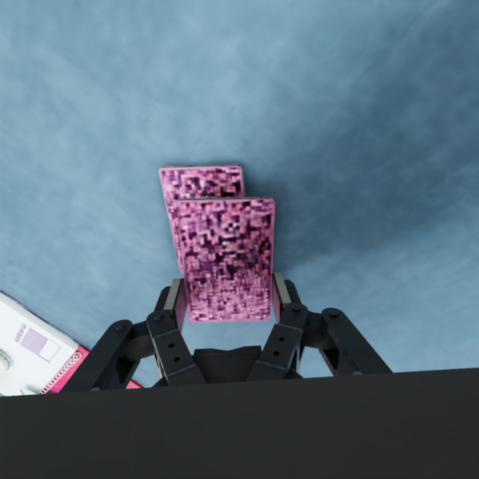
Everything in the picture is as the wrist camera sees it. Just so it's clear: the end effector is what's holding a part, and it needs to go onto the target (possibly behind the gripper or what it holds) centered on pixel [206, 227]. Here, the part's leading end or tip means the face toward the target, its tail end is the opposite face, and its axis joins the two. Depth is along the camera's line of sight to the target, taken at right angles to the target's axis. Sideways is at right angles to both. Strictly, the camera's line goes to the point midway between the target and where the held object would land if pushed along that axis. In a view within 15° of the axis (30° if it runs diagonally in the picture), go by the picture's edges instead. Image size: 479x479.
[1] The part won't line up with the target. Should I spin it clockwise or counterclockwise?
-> Spin it 3° counterclockwise.

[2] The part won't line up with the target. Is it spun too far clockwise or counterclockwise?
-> It's spun 3° too far clockwise.

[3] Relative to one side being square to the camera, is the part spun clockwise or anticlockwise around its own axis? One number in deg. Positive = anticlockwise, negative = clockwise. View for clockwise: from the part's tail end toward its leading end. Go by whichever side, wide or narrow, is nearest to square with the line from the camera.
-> 2

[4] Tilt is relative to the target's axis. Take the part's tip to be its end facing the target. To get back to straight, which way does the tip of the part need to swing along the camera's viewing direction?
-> Toward the camera

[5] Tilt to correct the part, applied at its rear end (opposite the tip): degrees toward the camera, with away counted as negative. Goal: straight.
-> -13°

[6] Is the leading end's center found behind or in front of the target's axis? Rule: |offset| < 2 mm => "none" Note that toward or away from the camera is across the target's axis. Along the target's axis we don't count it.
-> none
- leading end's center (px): (227, 262)
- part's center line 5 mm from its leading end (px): (227, 265)
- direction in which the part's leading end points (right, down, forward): [-0.03, -0.39, 0.92]
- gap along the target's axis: 25 mm
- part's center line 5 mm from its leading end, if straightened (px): (225, 266)
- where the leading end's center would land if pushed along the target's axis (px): (235, 244)
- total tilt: 16°
